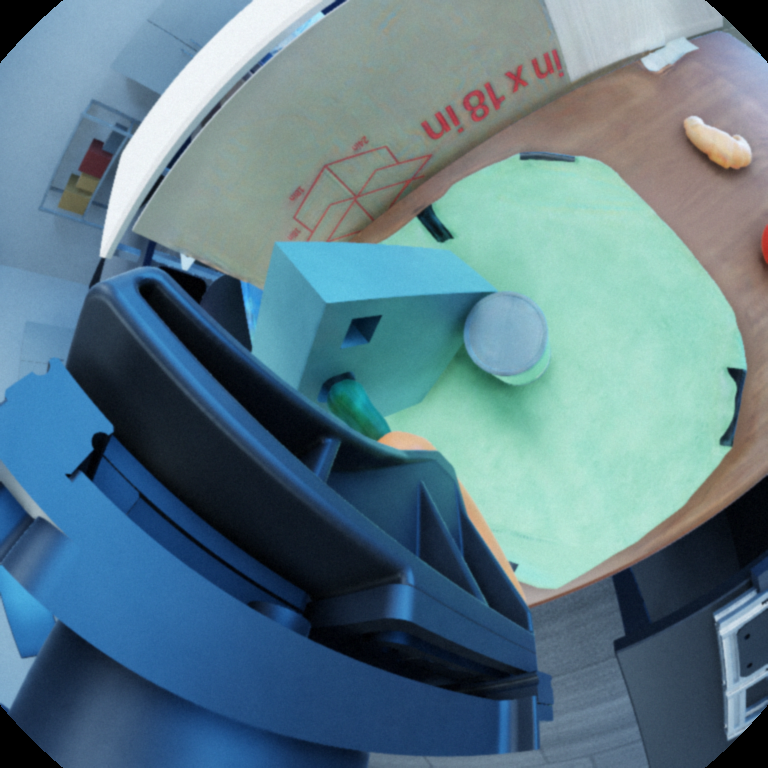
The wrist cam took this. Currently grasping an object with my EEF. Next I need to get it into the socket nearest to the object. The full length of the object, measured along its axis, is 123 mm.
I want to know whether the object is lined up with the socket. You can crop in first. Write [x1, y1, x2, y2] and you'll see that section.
[230, 320, 380, 470]
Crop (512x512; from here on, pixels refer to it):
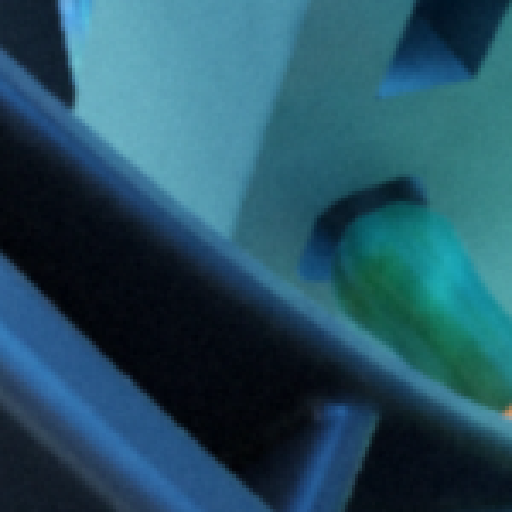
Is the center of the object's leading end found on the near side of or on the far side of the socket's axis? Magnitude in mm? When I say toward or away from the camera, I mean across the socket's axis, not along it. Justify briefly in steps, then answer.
Leading end at (363, 228), socket at (363, 230)
Gap along the axis ≈ 3.2 mm
Pushed straight in, it lands at (350, 209)
Its miss has a component of 24.3 px to the near side
Scale that way ≈ 3.62 px/mm
Offset = 24.3 / 3.62 = 6.7 mm
So: Near side, 6.7 mm
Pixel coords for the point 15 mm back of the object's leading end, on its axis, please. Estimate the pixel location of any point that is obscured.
(436, 317)
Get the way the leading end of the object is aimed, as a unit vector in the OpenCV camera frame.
[-0.63, -0.72, 0.29]
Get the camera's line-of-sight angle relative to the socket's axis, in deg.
63 degrees
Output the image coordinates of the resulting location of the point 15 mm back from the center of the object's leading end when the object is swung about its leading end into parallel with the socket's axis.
(429, 317)
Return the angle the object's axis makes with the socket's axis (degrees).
6 degrees
